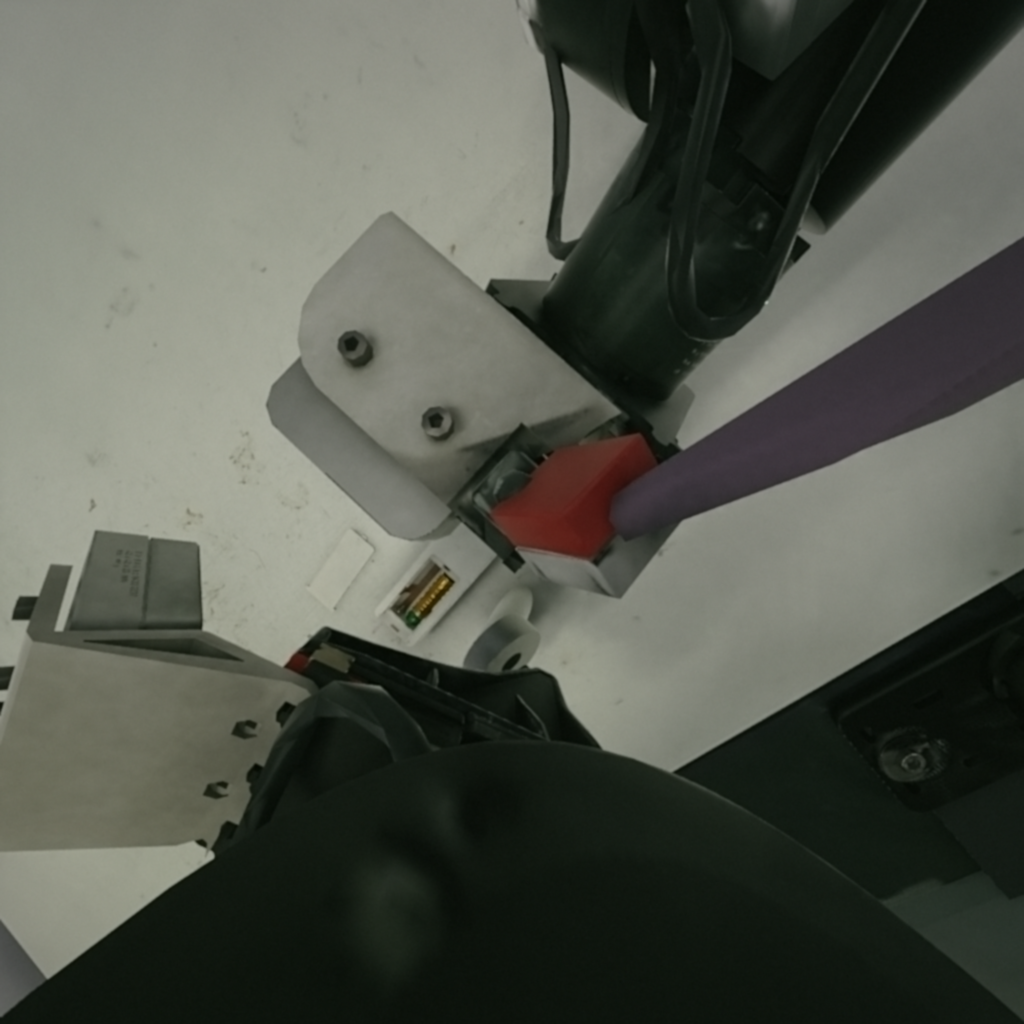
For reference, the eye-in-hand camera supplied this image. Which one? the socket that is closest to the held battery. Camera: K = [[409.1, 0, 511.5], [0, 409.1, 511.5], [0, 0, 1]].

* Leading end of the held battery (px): (518, 670)
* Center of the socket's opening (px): (511, 663)
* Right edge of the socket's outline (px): (520, 653)
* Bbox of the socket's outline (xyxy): [501, 652, 521, 673]
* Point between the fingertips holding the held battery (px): (521, 679)
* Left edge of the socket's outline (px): (501, 672)
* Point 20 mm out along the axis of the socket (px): (536, 691)
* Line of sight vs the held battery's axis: 72 degrees
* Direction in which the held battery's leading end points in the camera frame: [-0.66, -0.52, 0.54]
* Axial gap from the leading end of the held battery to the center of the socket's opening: 8 mm
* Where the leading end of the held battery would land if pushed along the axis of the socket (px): (507, 658)
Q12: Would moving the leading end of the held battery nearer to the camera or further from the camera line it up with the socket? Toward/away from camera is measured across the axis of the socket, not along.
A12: Further
